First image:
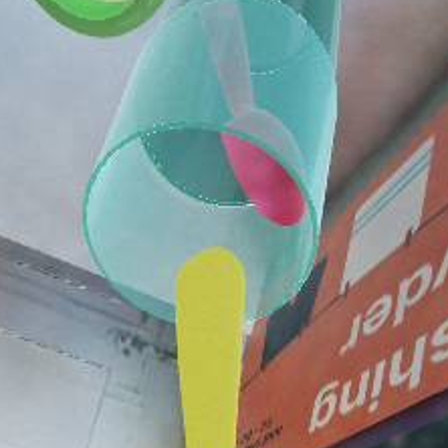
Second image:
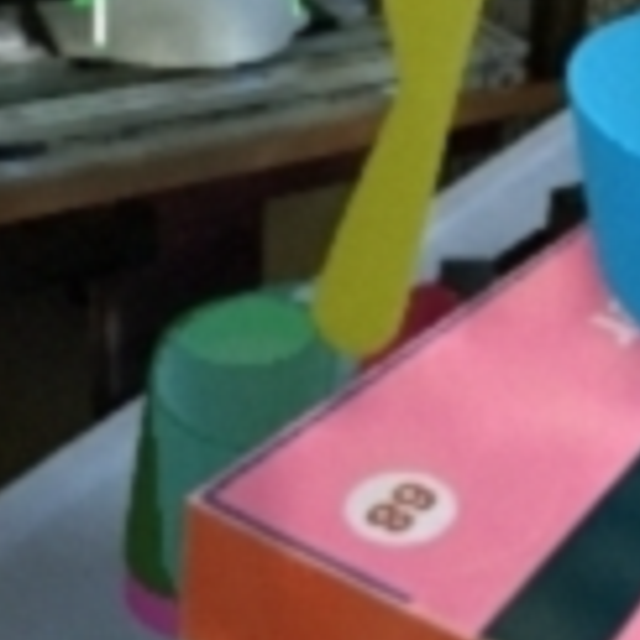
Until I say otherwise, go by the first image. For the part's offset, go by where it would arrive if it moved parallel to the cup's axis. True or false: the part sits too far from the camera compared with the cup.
False
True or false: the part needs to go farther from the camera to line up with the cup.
True
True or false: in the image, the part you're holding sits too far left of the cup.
False
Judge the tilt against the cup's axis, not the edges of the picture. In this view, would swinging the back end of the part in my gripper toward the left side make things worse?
No
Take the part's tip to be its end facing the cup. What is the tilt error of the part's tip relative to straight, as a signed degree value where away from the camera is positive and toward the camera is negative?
-3°
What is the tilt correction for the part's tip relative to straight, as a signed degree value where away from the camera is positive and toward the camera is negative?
+3°
